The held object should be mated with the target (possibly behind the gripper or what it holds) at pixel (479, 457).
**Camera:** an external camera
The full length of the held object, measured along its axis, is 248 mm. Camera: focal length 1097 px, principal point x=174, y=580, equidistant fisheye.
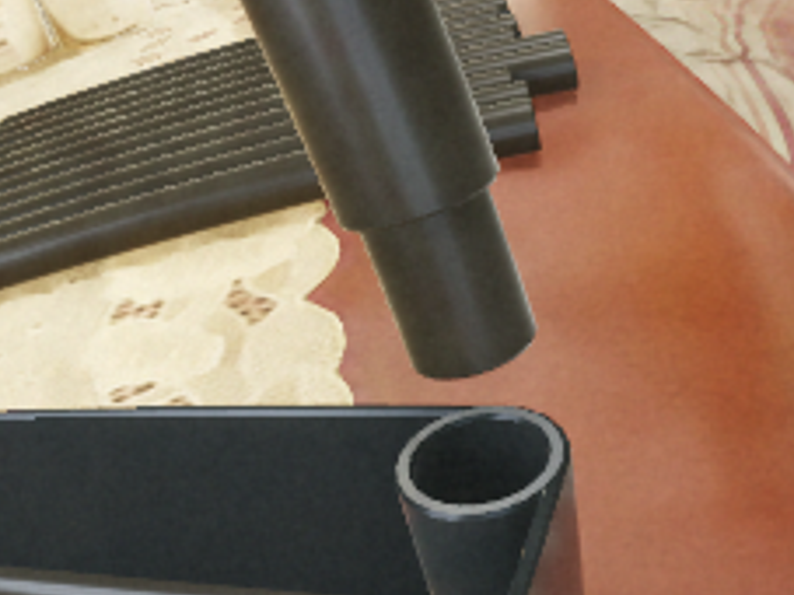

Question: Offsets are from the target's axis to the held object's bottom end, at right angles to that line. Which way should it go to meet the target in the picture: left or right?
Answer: Left

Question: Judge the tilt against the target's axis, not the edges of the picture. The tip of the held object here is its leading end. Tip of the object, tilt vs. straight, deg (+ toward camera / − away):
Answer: 10°

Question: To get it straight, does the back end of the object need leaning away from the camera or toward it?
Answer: Toward the camera

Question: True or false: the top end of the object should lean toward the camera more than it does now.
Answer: True

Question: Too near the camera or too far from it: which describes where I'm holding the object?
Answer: Too far from it.

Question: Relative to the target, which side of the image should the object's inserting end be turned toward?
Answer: Left

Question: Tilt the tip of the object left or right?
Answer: Left

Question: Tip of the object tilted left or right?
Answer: Right
